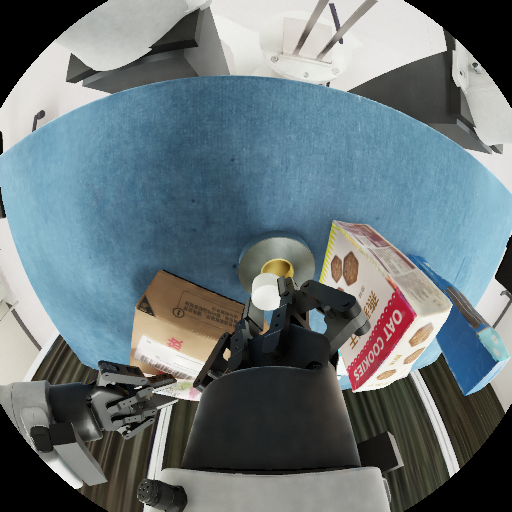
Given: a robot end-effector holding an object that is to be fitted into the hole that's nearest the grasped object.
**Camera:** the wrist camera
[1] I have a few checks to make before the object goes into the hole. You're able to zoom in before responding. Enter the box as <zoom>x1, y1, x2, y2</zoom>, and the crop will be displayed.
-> <zoom>220, 230, 320, 330</zoom>
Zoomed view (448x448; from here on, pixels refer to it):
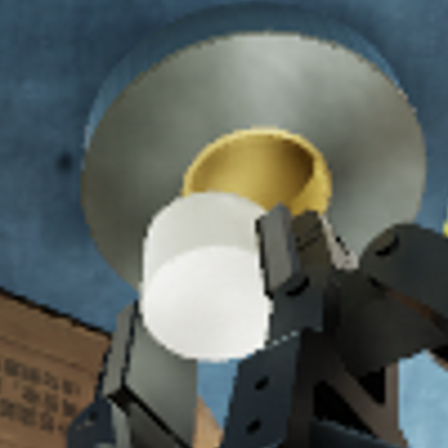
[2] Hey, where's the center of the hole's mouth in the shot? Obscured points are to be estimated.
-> x=257, y=193
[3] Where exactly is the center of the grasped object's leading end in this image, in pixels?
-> x=211, y=243
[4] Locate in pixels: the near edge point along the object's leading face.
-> x=201, y=190
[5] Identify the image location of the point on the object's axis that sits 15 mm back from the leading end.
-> x=215, y=283
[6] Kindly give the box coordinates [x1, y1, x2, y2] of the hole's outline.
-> [188, 133, 324, 248]
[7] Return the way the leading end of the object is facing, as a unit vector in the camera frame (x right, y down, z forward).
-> [-0.02, -0.49, 0.87]
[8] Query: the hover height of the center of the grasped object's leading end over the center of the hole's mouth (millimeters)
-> 13.9
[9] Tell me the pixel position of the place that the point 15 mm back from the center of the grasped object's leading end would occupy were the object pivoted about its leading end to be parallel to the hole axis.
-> x=215, y=283
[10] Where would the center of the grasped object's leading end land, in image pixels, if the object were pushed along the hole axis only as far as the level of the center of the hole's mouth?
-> x=207, y=210
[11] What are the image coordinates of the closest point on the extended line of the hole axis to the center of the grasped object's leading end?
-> x=263, y=225
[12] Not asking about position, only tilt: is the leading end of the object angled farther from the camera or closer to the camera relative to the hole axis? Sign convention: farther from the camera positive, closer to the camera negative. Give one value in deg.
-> -1
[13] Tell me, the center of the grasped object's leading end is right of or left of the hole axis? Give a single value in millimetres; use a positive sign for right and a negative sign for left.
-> -13.0
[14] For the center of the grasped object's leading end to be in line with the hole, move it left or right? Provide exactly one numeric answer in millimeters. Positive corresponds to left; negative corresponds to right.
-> -13.0
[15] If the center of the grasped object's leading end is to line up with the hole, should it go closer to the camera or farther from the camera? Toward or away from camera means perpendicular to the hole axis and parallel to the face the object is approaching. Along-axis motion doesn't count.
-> closer
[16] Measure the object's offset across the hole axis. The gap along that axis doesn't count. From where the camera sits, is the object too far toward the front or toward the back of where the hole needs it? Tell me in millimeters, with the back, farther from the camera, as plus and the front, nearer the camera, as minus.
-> +2.7 mm
